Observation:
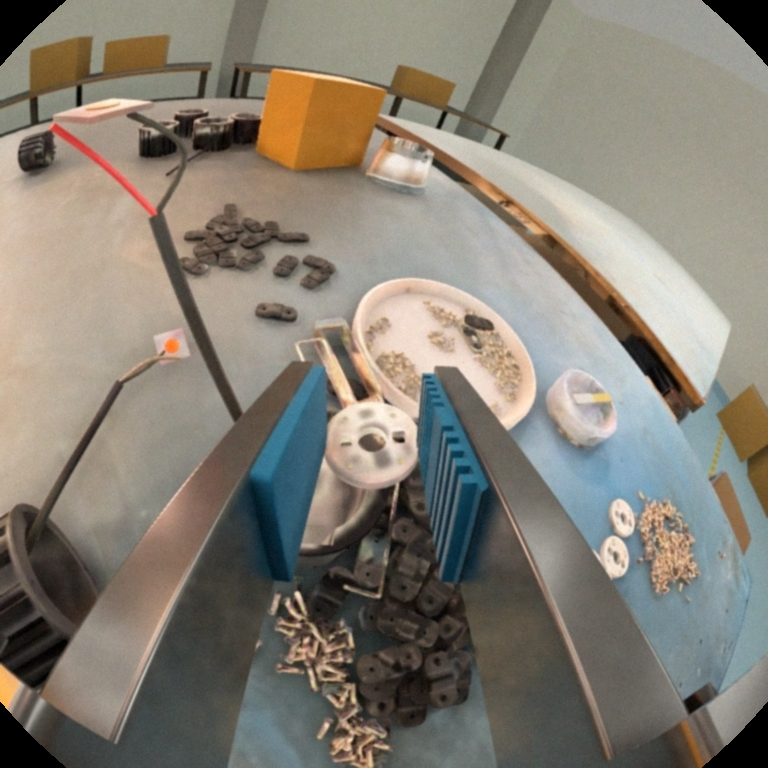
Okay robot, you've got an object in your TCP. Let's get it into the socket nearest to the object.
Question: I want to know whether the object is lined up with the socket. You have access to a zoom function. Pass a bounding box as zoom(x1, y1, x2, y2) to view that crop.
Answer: zoom(170, 260, 500, 590)
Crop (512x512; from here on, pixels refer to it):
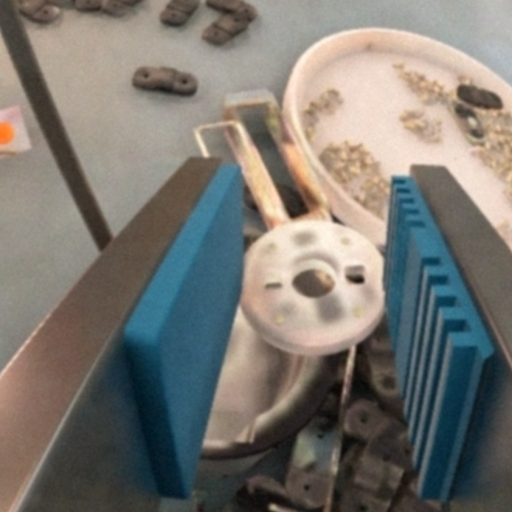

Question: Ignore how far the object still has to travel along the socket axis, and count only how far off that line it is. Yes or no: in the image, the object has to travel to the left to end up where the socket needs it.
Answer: Yes

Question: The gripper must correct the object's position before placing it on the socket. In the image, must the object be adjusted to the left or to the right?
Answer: To the left

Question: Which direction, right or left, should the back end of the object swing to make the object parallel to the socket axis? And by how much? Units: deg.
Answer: 16° right

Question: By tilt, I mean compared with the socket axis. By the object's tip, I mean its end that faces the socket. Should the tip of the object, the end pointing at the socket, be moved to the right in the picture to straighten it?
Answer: No

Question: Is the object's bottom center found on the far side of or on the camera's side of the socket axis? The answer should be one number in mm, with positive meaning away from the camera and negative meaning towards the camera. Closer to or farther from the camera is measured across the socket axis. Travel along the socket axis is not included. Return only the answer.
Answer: 7.5

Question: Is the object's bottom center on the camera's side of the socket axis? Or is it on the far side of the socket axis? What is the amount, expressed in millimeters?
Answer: 7.5 mm to the far side

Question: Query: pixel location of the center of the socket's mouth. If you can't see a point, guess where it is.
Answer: (213, 327)

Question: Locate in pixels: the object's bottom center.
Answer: (313, 287)

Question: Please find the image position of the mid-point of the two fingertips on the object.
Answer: (315, 229)

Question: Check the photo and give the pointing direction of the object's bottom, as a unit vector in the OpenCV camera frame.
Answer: [-0.04, 0.68, 0.74]

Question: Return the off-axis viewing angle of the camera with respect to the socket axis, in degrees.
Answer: 23

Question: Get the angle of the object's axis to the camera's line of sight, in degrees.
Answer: 32

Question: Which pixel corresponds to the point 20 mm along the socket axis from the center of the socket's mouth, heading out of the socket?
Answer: (228, 279)

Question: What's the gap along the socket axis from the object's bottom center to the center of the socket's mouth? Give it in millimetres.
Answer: 16.7 mm

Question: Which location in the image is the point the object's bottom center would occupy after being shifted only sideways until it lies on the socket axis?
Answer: (225, 288)

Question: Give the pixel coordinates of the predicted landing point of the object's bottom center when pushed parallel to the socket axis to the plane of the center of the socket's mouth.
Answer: (289, 324)
